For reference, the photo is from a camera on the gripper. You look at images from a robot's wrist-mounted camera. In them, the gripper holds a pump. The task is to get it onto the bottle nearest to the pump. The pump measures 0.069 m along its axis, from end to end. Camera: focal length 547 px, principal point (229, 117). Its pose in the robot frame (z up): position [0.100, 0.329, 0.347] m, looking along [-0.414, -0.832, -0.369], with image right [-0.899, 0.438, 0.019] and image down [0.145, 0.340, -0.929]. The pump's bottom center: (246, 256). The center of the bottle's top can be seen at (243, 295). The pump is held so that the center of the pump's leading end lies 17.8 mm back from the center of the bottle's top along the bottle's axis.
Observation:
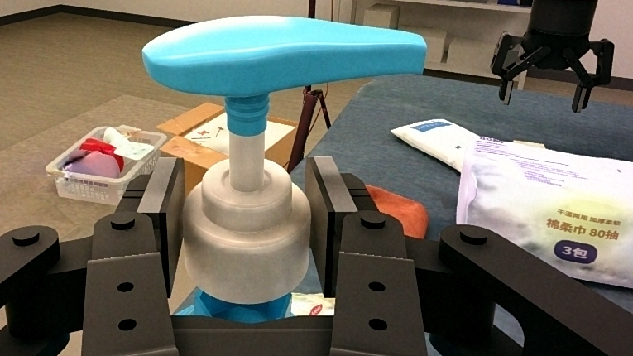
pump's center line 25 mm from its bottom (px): (246, 185)
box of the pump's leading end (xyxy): [185, 216, 308, 304]
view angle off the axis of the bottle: 50.3 degrees
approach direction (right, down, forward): [-0.02, 0.93, 0.37]
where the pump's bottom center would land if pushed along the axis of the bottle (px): (244, 305)
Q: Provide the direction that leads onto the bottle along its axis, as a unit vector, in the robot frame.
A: [0.00, 0.00, -1.00]
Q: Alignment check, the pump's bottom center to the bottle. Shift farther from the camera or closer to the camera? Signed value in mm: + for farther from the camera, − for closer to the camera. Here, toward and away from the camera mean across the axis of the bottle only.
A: 4.3
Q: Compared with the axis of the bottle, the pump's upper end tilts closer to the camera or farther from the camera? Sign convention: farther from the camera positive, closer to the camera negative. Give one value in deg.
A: -7.4
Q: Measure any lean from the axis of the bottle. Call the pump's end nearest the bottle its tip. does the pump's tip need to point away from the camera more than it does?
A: no
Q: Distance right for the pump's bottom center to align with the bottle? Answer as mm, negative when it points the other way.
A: -0.4
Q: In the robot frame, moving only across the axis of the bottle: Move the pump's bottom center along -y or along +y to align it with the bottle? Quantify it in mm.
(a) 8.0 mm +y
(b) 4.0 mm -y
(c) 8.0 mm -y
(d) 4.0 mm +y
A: b
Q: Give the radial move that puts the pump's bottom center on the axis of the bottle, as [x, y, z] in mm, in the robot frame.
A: [-1.7, -4.0, 0.0]
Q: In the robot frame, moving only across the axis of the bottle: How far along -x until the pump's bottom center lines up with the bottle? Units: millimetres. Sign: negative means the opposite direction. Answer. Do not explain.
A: 1.7
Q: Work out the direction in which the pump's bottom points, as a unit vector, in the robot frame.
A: [-0.08, -0.10, -0.99]
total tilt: 7.5 degrees
